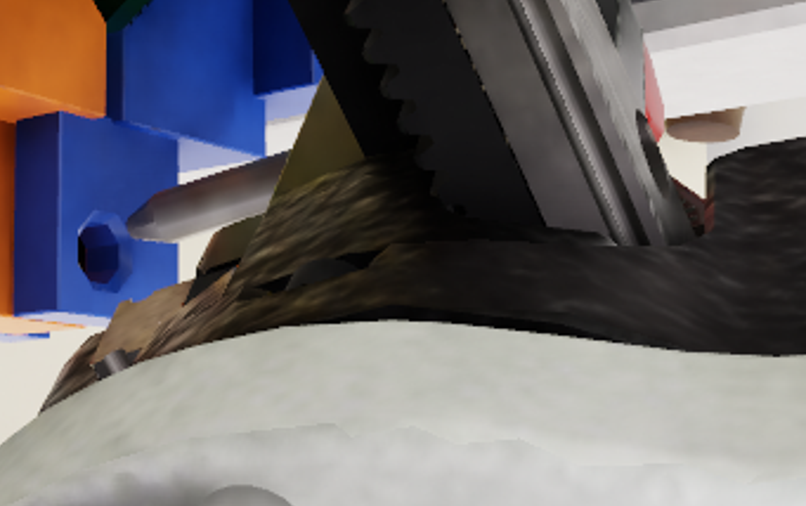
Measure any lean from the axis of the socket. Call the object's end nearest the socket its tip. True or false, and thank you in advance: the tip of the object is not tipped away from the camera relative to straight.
True
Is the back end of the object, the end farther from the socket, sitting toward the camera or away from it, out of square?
Away from it
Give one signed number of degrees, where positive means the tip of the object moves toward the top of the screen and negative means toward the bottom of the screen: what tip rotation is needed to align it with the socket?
8
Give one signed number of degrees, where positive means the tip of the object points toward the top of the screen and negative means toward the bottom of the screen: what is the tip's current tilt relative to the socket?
-8
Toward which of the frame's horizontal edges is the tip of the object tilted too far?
Toward the bottom edge
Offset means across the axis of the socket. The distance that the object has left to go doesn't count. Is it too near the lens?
No
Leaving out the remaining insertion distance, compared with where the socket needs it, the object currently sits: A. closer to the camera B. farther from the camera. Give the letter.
B
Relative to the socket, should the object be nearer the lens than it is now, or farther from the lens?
Nearer
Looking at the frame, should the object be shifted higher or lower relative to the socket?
Lower
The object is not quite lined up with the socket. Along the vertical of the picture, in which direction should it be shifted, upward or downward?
Downward
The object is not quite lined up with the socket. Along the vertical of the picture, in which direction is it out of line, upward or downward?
Upward
